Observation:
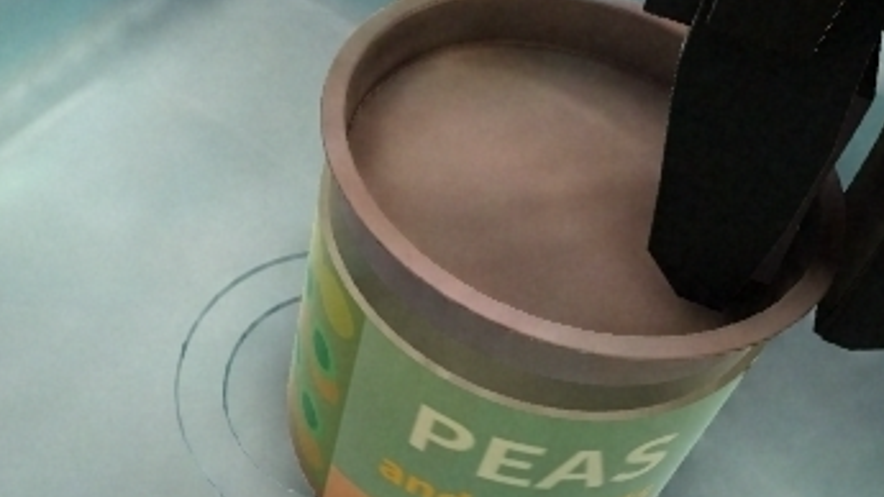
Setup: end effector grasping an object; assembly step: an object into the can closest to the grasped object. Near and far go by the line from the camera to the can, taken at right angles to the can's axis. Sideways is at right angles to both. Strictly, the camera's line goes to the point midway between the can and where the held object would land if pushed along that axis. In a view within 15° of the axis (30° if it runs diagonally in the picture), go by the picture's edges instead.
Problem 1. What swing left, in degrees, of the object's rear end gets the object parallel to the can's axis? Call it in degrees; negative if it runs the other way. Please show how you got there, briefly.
Lower end at (557, 196)
10 mm back along its center line: (580, 142)
If it were straight, that would be at (577, 145)
The difference has a component of 1.2 px right
At about 8.15 px/mm, that's 1.2 / 8.15 = 0.1 mm
Its rear end leans asin(0.1 / 10) = 1° that way, so its lower end points left
Final answer: 1
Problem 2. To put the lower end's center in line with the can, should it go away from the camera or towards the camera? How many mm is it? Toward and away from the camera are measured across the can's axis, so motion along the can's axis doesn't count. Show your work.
Lower end at (557, 196), can at (550, 214)
Gap along the axis ≈ 4.8 mm
Pushed straight in, it lands at (548, 218)
Its miss has a component of 4.4 px towards the camera
Scale that way ≈ 5.48 px/mm
Offset = 4.4 / 5.48 = 0.8 mm
Final answer: 0.8 mm away
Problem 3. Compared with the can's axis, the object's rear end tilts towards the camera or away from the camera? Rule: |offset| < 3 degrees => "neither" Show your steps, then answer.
If it were straight, the object would be seen about 43° from end-on
It's seen about 47° from end-on
Its rear end leans 47 - 43 = 4° away from the camera, so its lower end points towards the camera
Final answer: away
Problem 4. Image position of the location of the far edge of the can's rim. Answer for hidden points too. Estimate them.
(606, 75)
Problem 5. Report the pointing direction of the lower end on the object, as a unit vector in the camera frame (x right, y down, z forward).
[-0.10, 0.68, 0.73]
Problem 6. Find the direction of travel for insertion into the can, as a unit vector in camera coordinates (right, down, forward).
[-0.06, 0.64, 0.77]
